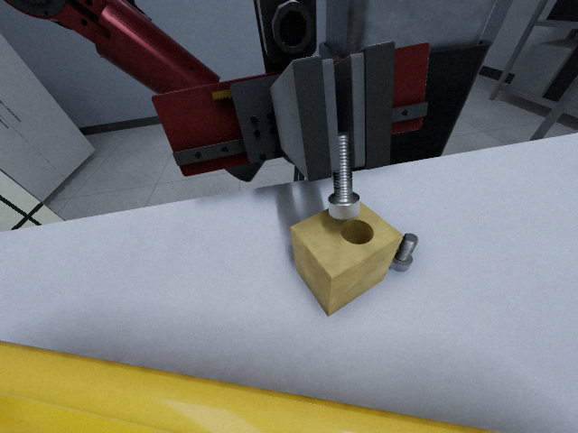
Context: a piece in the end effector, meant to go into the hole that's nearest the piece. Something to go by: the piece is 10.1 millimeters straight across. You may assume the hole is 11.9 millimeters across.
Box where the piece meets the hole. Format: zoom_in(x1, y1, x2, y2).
zoom_in(270, 120, 430, 280)
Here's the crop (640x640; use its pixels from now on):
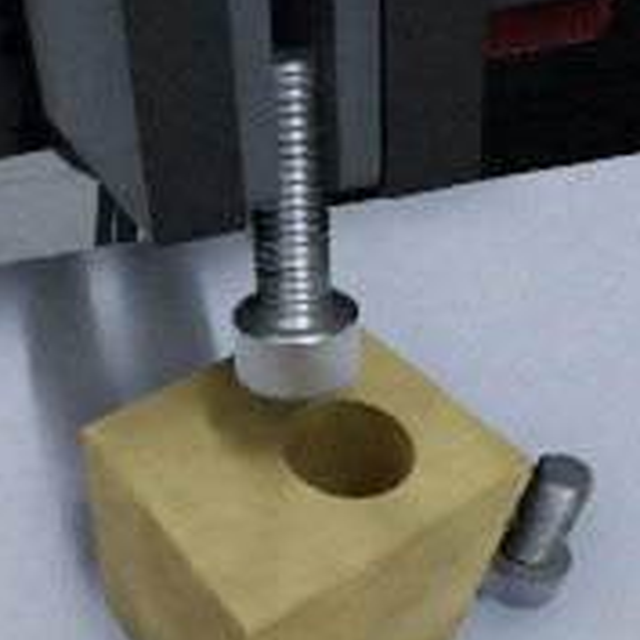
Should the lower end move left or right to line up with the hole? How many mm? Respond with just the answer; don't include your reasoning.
5.3 mm right
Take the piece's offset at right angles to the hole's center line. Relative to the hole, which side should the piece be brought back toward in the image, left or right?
Right
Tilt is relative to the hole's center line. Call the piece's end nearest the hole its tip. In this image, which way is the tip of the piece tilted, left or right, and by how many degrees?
Right, 8 degrees
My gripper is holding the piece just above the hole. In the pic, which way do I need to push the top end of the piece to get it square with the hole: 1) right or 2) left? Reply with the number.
1
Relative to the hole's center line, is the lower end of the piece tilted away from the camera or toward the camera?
Toward
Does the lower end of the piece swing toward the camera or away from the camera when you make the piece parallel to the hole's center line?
Away
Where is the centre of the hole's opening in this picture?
(346, 446)
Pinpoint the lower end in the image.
(296, 371)
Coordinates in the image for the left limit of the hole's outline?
(281, 435)
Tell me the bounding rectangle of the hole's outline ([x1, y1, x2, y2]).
[280, 399, 414, 498]
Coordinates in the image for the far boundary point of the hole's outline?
(352, 400)
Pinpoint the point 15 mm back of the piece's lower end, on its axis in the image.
(290, 205)
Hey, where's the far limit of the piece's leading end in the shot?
(304, 341)
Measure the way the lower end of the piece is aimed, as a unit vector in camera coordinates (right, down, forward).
[0.16, 0.84, 0.52]
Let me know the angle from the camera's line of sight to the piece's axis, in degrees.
58
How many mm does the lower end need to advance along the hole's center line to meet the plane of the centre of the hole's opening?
9.8 mm
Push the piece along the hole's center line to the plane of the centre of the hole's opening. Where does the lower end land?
(287, 445)
